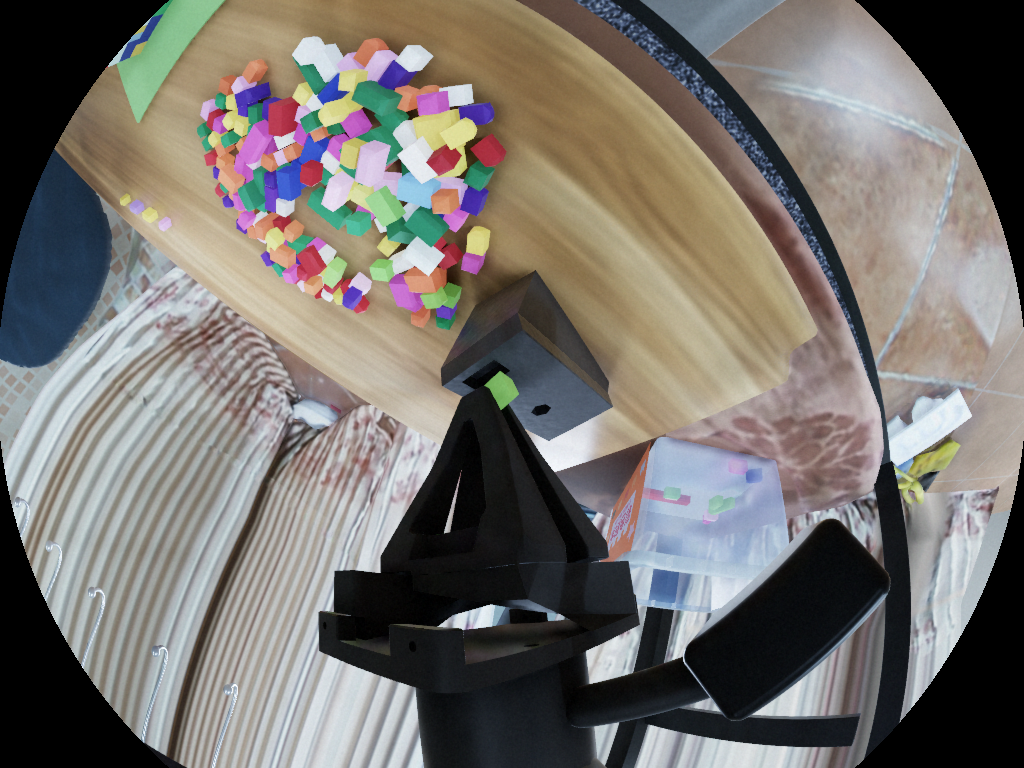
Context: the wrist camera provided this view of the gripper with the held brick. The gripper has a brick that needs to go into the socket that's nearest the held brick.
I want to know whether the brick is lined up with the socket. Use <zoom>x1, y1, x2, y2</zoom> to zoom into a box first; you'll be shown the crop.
<zoom>430, 310, 550, 430</zoom>
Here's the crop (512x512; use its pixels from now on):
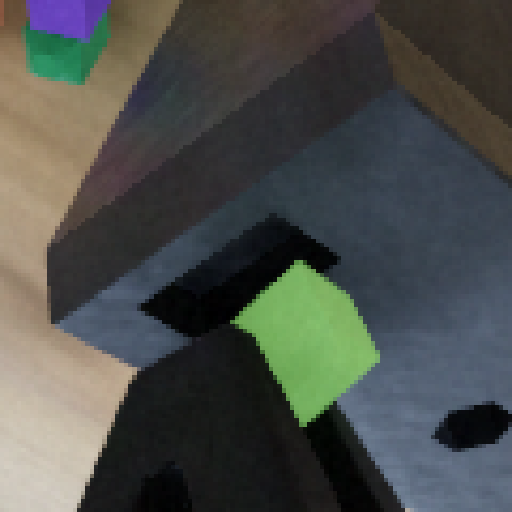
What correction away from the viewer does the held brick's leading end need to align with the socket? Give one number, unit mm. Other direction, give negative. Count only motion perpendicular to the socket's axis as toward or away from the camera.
0
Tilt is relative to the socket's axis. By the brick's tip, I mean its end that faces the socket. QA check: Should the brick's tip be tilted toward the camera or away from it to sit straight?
The tip should be tilted 10° toward the camera.
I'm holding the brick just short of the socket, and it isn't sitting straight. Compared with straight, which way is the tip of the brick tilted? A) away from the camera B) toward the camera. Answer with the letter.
A
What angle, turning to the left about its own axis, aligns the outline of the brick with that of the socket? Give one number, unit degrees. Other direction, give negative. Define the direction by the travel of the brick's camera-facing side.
1
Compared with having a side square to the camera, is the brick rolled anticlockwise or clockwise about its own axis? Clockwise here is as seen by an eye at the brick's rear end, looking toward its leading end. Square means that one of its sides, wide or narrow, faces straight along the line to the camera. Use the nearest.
anticlockwise
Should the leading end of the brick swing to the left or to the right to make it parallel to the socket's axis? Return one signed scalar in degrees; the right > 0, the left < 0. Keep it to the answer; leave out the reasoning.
9
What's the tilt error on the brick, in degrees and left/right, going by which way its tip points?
9° left
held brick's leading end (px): (266, 331)
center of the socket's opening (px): (238, 283)
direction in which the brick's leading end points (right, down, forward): [-0.31, -0.63, 0.71]
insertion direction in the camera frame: [-0.17, -0.78, 0.60]
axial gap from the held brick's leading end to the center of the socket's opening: 7 mm
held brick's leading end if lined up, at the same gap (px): (247, 335)
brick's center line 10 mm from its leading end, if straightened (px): (281, 413)
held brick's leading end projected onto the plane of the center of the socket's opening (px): (257, 279)
